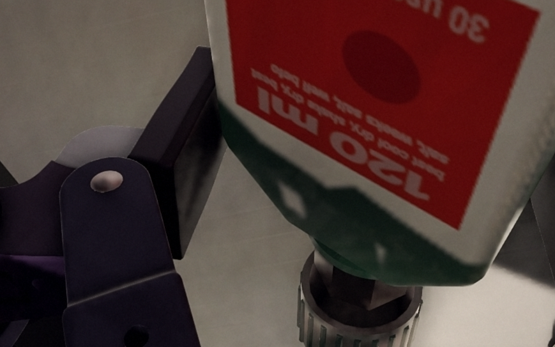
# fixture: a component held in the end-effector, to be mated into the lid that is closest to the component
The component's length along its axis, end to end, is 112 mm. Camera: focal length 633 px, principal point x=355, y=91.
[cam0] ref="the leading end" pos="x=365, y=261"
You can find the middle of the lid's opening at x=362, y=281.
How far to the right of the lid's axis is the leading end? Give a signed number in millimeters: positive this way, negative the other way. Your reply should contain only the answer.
0.1

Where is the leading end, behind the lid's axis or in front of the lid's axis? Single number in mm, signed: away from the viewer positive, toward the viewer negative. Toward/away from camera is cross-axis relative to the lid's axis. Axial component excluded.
1.6

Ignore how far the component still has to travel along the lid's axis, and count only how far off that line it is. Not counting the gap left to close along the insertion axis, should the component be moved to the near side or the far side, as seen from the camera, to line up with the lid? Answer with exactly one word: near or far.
near

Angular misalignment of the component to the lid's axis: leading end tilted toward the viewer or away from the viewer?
Away

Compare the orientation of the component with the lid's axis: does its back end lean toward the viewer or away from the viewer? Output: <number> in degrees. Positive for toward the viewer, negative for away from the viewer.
10.1
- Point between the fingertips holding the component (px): x=385, y=93
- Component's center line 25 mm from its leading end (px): x=375, y=205
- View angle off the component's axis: 28.0°
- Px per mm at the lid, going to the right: 4.0
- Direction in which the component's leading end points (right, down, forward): [-0.07, 0.68, 0.73]
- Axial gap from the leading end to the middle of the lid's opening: 5.7 mm
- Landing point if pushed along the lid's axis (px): x=363, y=275
